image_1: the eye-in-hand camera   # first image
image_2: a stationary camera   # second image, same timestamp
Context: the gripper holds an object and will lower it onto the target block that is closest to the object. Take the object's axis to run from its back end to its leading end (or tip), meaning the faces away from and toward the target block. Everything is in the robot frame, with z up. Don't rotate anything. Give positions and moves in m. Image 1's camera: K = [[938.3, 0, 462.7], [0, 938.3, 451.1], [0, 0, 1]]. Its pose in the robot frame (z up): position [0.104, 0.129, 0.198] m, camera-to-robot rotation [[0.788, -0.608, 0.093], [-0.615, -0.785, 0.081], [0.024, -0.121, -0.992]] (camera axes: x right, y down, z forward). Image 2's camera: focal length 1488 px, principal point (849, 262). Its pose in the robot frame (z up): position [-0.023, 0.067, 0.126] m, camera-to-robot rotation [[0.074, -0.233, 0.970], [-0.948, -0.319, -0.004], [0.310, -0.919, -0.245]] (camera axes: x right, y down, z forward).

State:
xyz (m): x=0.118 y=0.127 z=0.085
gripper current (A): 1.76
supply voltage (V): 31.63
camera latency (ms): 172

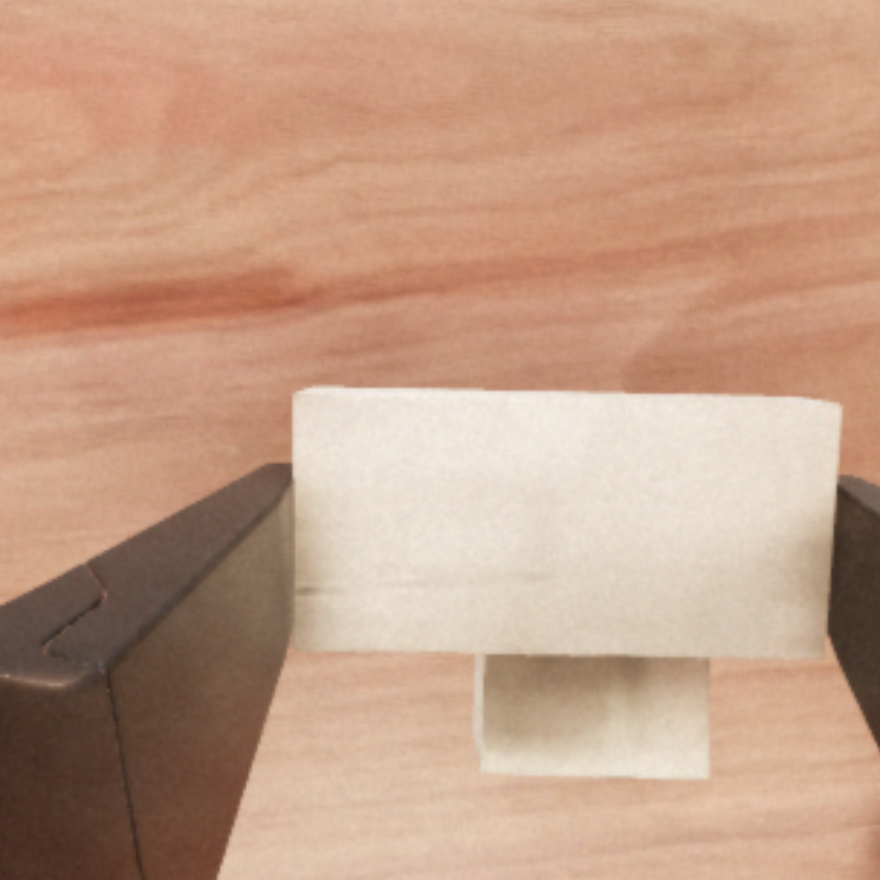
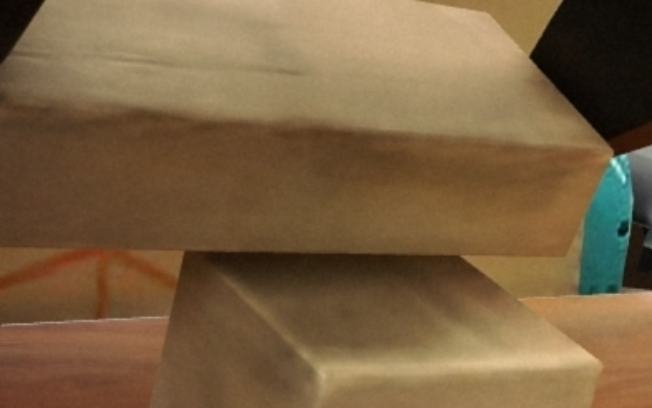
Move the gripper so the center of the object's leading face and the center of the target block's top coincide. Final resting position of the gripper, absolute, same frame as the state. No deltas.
x=0.111 y=0.108 z=0.079
